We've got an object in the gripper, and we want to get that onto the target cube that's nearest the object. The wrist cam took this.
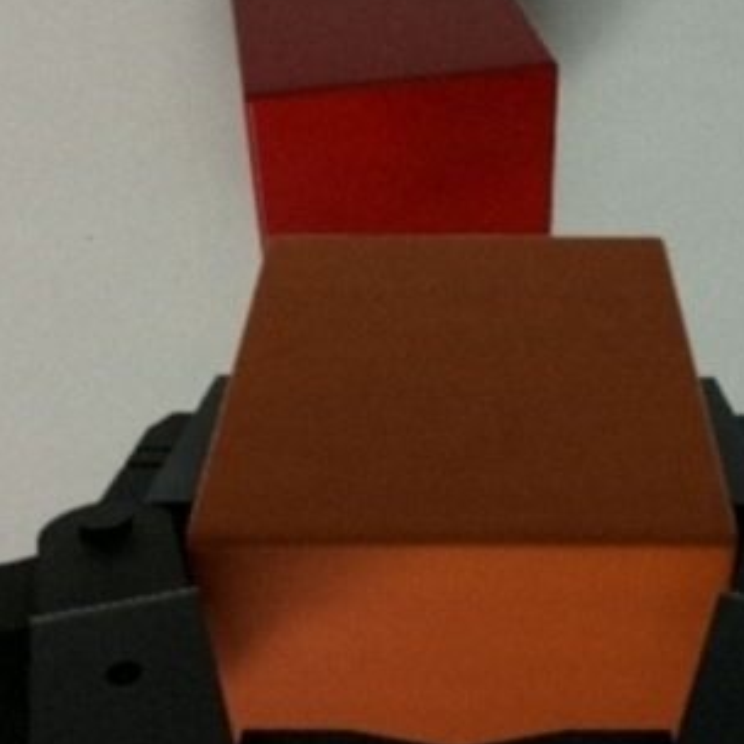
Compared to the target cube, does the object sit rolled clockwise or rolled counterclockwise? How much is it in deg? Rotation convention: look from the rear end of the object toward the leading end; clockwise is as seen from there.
0°

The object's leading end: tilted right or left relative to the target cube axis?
right

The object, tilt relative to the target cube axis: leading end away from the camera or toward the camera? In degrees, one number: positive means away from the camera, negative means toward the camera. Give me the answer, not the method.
5

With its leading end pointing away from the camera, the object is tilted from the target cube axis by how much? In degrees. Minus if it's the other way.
5

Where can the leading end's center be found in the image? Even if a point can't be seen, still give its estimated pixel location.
(466, 384)

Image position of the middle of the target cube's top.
(410, 212)

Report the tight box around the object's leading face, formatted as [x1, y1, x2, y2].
[267, 230, 665, 514]

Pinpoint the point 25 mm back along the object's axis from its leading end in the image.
(464, 523)

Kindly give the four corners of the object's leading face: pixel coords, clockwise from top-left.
(267, 230), (665, 232), (635, 514), (296, 514)

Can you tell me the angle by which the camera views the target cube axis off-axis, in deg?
36

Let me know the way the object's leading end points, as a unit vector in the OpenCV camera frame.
[-0.01, -0.51, 0.86]

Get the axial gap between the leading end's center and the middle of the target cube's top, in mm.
43

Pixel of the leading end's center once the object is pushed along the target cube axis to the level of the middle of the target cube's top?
(411, 211)
